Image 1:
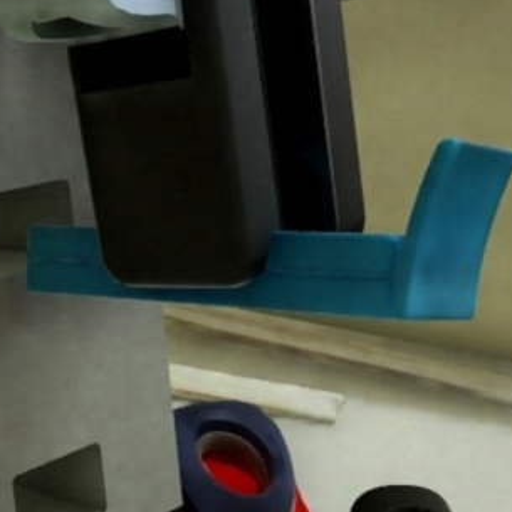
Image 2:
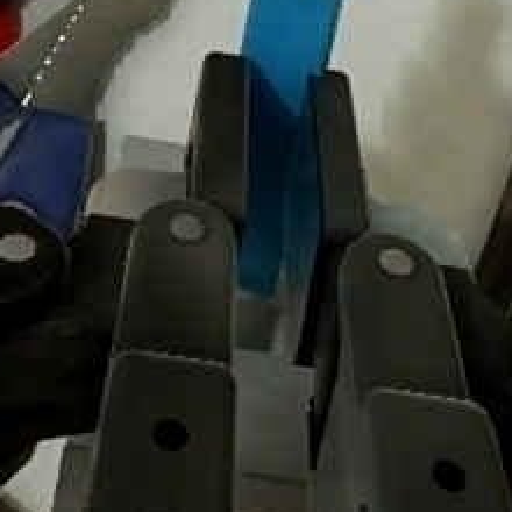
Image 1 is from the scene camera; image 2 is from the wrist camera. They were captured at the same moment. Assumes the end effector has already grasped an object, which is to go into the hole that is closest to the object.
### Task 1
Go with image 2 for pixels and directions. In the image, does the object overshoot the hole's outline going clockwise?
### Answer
Yes.
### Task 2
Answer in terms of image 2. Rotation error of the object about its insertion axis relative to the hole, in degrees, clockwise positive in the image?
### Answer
+14
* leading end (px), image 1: x=65, y=260
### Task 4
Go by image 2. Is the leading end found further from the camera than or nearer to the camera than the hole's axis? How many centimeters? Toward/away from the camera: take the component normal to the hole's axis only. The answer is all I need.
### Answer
further, 0.35 cm
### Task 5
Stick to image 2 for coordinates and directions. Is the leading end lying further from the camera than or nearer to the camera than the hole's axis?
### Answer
further
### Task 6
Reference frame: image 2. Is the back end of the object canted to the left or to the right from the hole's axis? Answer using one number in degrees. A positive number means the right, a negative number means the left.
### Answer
0
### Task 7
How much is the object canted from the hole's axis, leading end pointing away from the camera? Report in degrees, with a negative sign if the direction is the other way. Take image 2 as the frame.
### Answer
3
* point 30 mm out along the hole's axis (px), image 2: x=272, y=152
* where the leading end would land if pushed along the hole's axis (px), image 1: x=33, y=256
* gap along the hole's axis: 0.64 cm
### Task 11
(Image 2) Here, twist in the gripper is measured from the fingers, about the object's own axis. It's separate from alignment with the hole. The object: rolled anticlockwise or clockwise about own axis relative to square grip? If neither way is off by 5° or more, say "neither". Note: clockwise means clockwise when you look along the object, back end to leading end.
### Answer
clockwise
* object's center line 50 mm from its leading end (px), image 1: x=388, y=271
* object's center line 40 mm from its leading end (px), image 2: x=286, y=50
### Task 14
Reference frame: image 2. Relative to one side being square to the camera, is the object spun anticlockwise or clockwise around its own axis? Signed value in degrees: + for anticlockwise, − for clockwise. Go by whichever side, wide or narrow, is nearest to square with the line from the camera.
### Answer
-6
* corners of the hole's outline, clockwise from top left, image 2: x=188, y=290, x=281, y=306, x=284, y=355, x=184, y=339
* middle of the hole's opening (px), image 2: x=234, y=322
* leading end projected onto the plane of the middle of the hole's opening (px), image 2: x=232, y=305
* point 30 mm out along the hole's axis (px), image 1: x=193, y=246
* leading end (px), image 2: x=240, y=270
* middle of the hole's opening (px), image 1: x=27, y=229
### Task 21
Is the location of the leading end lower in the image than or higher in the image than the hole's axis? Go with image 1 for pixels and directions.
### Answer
lower
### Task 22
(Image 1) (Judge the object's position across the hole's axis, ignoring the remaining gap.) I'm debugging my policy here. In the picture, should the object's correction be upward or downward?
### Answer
Upward
